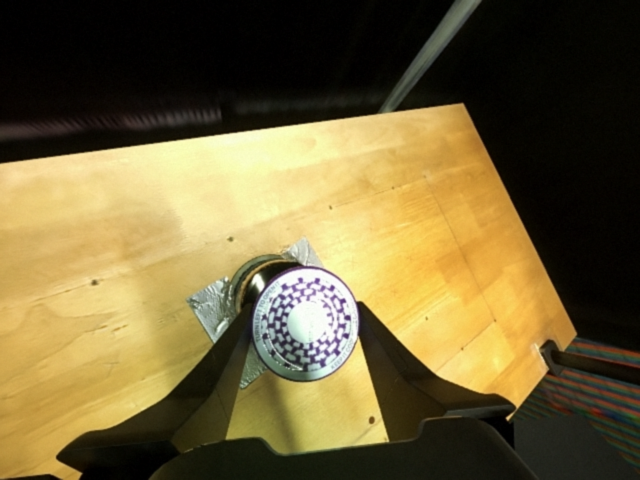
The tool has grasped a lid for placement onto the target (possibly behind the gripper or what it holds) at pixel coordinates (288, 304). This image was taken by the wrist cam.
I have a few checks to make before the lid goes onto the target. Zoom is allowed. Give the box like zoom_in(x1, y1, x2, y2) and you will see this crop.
zoom_in(170, 180, 400, 410)
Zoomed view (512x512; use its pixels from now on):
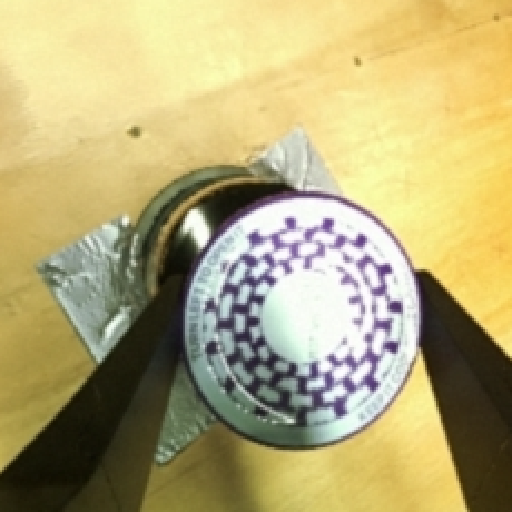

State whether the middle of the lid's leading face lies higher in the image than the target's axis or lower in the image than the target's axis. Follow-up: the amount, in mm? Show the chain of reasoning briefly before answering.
Leading end at (303, 310), target at (263, 276)
Gap along the axis ≈ 15.6 mm
Pushed straight on, it lands at (291, 302)
Its miss has a component of 27.0 px toward the bottom of the picture
Scale that way ≈ 3.34 px/mm
Offset = 27.0 / 3.34 = 8.1 mm
So: 8.1 mm lower

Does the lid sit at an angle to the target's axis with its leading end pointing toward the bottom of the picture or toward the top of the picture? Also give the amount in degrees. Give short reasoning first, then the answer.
Leading end at (303, 310)
10 mm back along its center line: (306, 319)
If it were straight, that would be at (313, 317)
The difference has a component of 1.8 px toward the bottom of the picture
At about 4.06 px/mm, that's 1.8 / 4.06 = 0.4 mm
Its tail end leans asin(0.4 / 10) = 2° that way, so its leading end points toward the top of the picture
So: 2 degrees up

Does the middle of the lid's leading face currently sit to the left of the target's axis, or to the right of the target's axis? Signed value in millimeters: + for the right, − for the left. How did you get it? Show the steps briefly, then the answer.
Leading end at (303, 310), target at (263, 276)
Gap along the axis ≈ 15.6 mm
Pushed straight on, it lands at (291, 302)
Its miss has a component of 28.7 px to the right
Scale that way ≈ 3.14 px/mm
Offset = 28.7 / 3.14 = 9.1 mm
So: 9.1

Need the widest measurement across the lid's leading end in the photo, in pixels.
252

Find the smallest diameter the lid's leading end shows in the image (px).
236

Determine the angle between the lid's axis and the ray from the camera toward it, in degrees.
12

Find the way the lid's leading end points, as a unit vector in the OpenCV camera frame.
[-0.13, 0.17, 0.98]

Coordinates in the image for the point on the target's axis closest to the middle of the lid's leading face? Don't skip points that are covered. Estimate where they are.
(272, 282)
